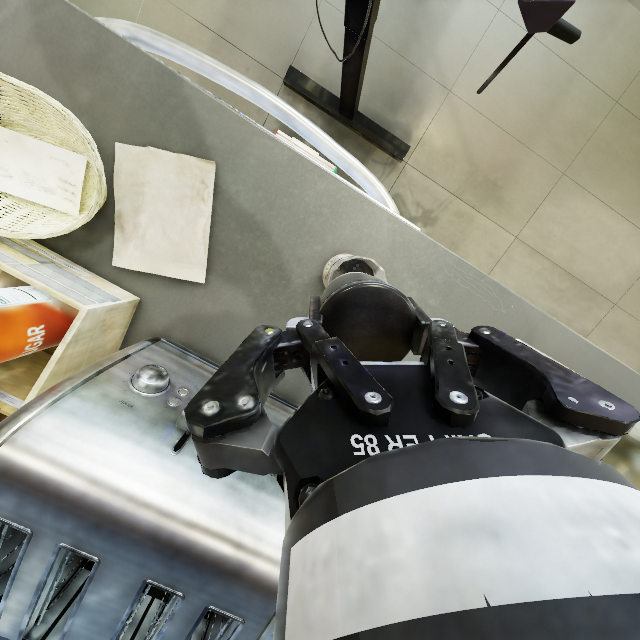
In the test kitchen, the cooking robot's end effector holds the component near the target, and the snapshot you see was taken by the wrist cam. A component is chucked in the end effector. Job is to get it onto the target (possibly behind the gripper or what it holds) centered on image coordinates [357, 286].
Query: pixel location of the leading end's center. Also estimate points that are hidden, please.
(353, 304)
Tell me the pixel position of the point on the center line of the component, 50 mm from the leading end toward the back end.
(365, 332)
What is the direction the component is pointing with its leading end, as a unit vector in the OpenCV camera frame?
[-0.01, -0.38, 0.93]
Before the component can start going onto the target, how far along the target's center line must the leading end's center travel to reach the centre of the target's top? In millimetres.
Can't tell exactly from nearly end-on: roughly 3 to 25 mm. A side view would help.
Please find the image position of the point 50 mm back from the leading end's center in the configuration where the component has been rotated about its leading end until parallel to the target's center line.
(362, 319)
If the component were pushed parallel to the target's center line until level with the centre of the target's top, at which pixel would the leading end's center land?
(350, 300)
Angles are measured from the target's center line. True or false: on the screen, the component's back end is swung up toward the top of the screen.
False
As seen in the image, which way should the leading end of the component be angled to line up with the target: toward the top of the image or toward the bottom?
bottom
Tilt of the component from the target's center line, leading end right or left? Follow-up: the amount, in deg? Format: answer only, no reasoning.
Left, 2 degrees
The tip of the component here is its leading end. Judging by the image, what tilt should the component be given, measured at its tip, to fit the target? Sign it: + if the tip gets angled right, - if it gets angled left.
2°
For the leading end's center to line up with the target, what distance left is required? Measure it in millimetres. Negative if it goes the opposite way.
-5.5
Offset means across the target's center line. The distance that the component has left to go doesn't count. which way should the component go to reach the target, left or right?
right
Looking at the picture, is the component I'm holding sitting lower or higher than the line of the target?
lower
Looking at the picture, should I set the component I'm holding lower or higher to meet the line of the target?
higher
